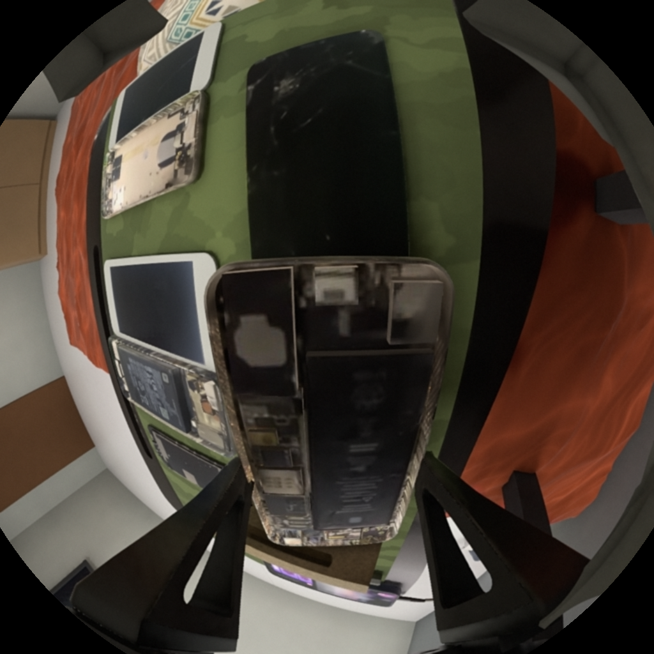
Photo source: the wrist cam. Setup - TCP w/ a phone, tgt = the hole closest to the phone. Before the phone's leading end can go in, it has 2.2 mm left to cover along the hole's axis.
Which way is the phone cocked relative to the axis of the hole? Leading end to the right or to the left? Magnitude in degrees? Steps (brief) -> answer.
Leading end at (332, 541)
50 mm back along its center line: (332, 492)
If it were straight, that would be at (331, 490)
The difference has a component of 0.1 px to the left
At about 2.47 px/mm, that's 0.1 / 2.47 = 0.0 mm
Its tail end leans asin(0.0 / 50) = 0° that way
So: 0°
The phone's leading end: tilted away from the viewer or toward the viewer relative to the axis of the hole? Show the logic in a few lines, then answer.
If it were straight, the phone would be seen about 26° from end-on
It's seen about 25° from end-on
Its tail end leans 26 - 25 = 1° toward the viewer, so its leading end points away from the viewer
So: away
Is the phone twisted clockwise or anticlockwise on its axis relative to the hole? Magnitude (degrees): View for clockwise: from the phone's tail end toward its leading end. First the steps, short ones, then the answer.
Across its leading end, its midline runs from (280, 541) to (385, 537)
Matched to the hole, that would run from (285, 526) to (384, 553)
So it's rolled about 21° anticlockwise
So: anticlockwise, 21°
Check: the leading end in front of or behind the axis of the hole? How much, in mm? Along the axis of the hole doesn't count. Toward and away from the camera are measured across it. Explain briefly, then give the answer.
Leading end at (332, 541), hole at (273, 541)
Gap along the axis ≈ 2.2 mm
Pushed straight in, it lands at (332, 543)
Its miss has a component of 11.1 px toward the viewer
Scale that way ≈ 1.51 px/mm
Offset = 11.1 / 1.51 = 7.4 mm
So: in front, 7.4 mm
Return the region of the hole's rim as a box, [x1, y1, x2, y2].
[220, 513, 335, 567]
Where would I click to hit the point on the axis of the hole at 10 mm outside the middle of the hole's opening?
(270, 533)
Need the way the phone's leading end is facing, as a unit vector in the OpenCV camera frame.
[0.02, 0.95, 0.32]
